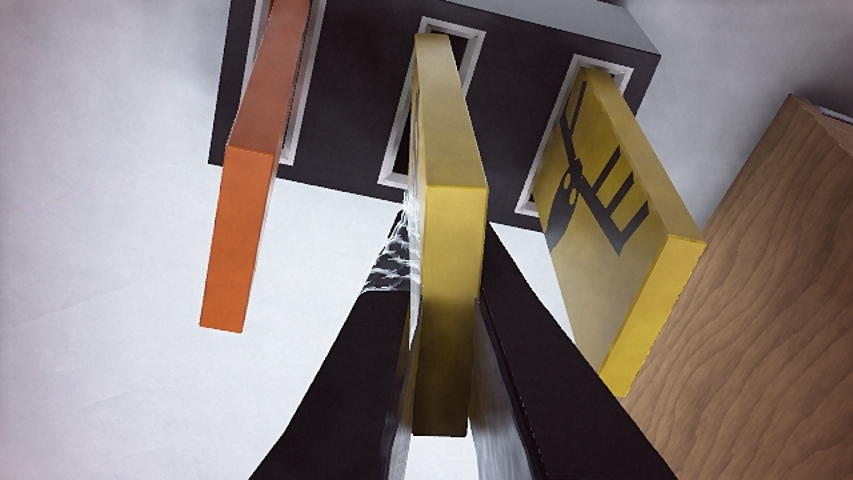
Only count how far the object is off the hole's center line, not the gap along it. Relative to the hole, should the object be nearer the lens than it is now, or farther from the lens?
Farther
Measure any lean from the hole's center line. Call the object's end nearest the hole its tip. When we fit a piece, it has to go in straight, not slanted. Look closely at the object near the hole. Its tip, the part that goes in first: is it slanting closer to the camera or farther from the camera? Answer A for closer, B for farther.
B
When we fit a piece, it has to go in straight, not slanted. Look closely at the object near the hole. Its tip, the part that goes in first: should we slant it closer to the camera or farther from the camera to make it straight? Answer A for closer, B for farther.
A
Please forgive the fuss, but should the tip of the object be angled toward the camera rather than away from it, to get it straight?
Yes
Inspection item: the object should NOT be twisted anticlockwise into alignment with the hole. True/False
True
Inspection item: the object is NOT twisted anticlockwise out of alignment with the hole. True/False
False
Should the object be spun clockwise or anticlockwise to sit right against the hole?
clockwise
